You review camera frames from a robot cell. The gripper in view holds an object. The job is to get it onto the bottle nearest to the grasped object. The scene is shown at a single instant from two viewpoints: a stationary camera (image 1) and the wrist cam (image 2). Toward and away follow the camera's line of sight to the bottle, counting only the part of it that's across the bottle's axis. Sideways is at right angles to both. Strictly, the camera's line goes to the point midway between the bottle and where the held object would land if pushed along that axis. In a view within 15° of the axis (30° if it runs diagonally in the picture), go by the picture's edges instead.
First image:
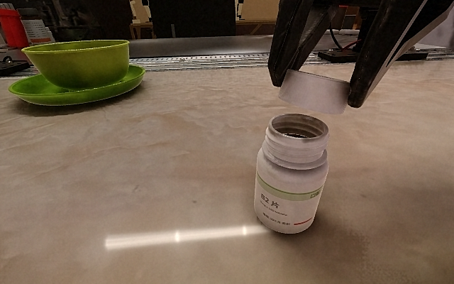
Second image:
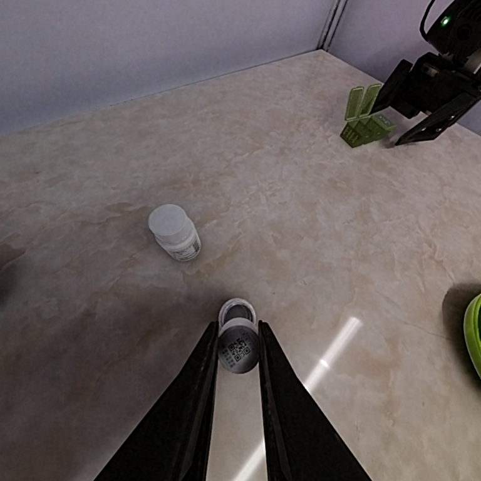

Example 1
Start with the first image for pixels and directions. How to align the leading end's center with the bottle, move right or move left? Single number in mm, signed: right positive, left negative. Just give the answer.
-2.8
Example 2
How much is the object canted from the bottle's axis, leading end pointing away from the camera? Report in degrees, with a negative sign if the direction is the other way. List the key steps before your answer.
Leading end at [309, 104]
10 mm back along its center line: [318, 79]
If it were straight, that would be at [314, 79]
The difference has a component of 1.4 px away from the camera
At about 0.67 px/mm, that's 1.4 / 0.67 = 2.1 mm
Its back end leans asin(2.1 / 10) = 12° that way, so its leading end points towards the camera
Final answer: -12
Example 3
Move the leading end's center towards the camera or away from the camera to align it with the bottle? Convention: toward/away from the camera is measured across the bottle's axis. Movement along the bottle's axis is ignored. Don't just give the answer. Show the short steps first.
Leading end at [309, 104], bottle at [297, 124]
Gap along the axis ≈ 4.6 mm
Pushed straight on, it lands at [307, 114]
Its miss has a component of 11.1 px away from the camera
Scale that way ≈ 1.04 px/mm
Offset = 11.1 / 1.04 = 10.7 mm
Final answer: Towards
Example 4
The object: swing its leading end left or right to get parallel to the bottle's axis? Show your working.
Leading end at [309, 104]
10 mm back along its center line: [318, 79]
If it were straight, that would be at [314, 79]
The difference has a component of 4.2 px right
At about 2.78 px/mm, that's 4.2 / 2.78 = 1.5 mm
Its back end leans asin(1.5 / 10) = 9° that way, so its leading end points left
Final answer: Right
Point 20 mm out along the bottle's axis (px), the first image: [307, 70]
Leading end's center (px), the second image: [239, 339]
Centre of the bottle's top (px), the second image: [239, 319]
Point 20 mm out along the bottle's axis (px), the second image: [242, 322]
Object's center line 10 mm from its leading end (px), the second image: [239, 347]
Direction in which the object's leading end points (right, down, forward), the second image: [0.01, 0.17, 0.98]
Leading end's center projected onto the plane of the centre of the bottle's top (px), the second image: [238, 338]
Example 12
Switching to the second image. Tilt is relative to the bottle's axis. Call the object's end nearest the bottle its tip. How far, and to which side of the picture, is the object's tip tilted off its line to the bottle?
6° to the right
